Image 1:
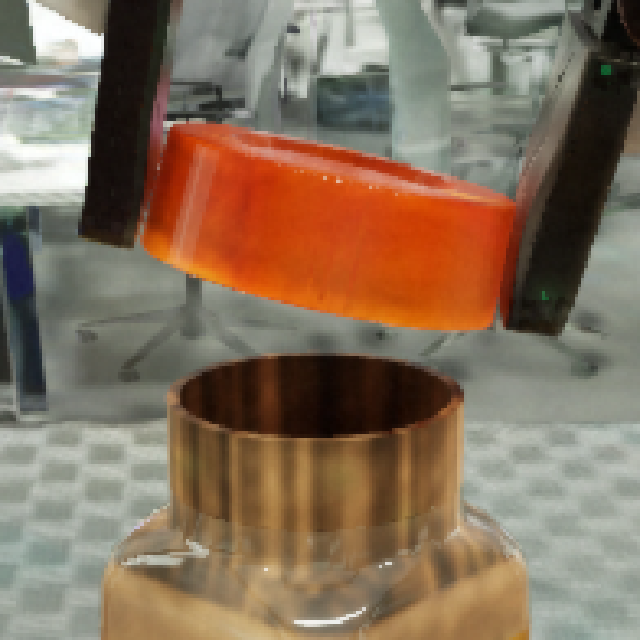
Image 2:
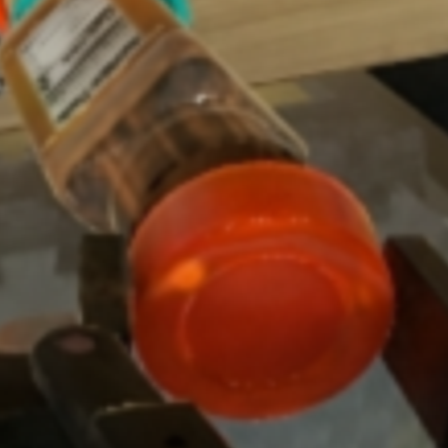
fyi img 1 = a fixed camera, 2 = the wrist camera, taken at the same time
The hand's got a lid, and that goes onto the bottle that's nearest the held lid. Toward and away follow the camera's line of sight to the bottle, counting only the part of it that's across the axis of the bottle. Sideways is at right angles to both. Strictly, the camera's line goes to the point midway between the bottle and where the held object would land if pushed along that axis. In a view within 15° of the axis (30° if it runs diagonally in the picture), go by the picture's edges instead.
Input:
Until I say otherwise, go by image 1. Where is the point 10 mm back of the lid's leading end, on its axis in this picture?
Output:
[335, 202]

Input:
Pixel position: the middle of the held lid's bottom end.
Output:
[318, 281]

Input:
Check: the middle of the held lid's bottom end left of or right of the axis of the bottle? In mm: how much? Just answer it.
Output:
0 mm

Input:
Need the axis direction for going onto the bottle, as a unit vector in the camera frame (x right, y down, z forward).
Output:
[-0.01, 0.97, 0.25]

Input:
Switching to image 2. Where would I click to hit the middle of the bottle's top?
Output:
[225, 228]

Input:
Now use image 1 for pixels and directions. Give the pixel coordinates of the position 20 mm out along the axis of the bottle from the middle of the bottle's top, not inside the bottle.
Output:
[316, 237]

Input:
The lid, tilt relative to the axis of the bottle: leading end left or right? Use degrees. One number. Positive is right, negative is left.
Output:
-13

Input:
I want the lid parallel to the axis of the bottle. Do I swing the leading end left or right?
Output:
right

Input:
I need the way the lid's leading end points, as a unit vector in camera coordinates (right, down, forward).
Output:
[-0.23, 0.96, 0.15]

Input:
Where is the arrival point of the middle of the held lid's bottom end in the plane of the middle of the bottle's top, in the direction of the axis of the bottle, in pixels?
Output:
[318, 391]

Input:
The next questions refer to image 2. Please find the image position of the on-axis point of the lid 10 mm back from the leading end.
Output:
[261, 307]

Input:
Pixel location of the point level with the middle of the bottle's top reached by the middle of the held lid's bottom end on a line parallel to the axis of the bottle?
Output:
[224, 231]

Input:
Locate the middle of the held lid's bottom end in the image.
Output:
[253, 271]

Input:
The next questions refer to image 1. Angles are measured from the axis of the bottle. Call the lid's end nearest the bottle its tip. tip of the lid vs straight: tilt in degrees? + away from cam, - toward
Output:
-5°

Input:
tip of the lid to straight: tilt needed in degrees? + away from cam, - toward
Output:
+5°

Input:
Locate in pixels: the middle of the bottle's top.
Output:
[317, 392]

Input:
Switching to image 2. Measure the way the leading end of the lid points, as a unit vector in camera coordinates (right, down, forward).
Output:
[0.00, -0.51, 0.86]
